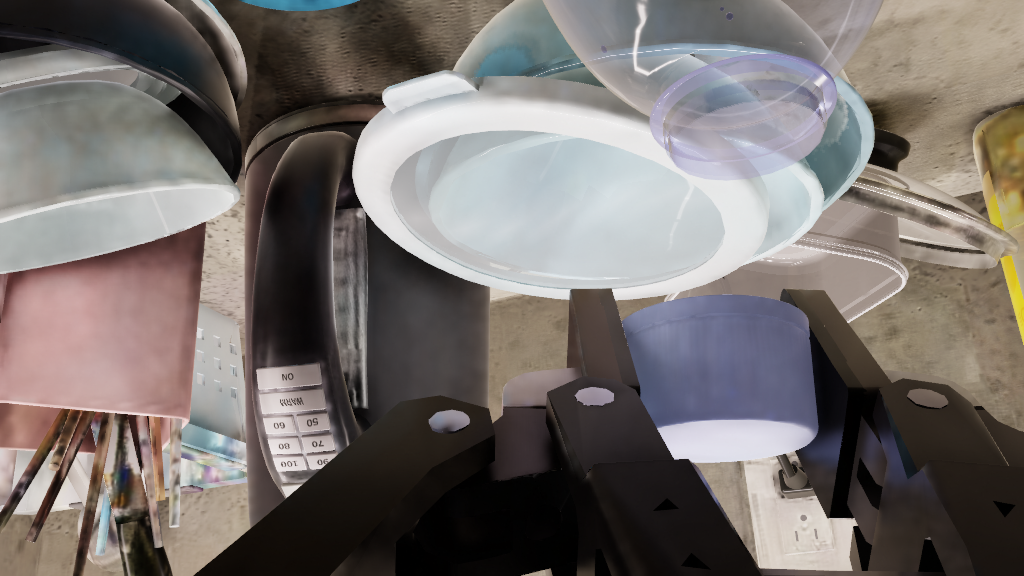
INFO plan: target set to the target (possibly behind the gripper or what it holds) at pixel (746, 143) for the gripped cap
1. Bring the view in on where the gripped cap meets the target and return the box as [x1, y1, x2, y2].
[480, 76, 980, 576]
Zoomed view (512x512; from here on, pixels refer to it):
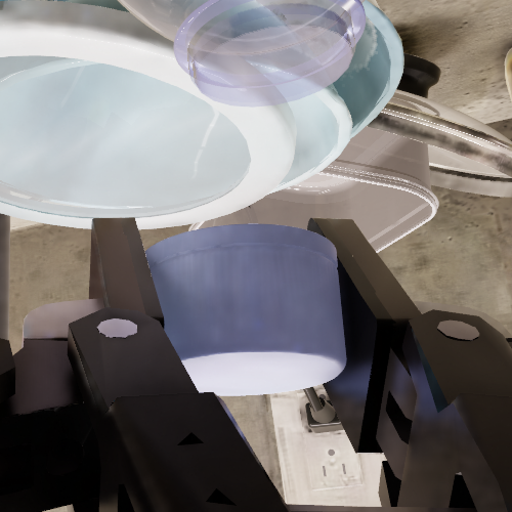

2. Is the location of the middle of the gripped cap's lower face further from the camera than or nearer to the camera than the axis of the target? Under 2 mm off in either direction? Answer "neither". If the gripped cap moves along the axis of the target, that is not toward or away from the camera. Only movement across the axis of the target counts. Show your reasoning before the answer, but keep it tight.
Leading end at (235,258), target at (272,69)
Gap along the axis ≈ 29.7 mm
Pushed straight on, it lands at (213,92)
Its miss has a component of 13.1 px further from the camera
Scale that way ≈ 3.0 px/mm
Offset = 13.1 / 3.0 = 4.4 mm
Final answer: Further

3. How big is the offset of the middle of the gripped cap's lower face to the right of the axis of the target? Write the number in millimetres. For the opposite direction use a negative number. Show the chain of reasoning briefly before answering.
Leading end at (235,258), target at (272,69)
Gap along the axis ≈ 29.7 mm
Pushed straight on, it lands at (213,92)
Its miss has a component of 62.2 px to the left
Scale that way ≈ 6.25 px/mm
Offset = 62.2 / 6.25 = 10.0 mm
Final answer: -10.0

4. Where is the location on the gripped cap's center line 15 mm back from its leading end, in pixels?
(243,353)

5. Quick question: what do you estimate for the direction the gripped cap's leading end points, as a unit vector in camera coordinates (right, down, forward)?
[0.00, -0.93, 0.38]
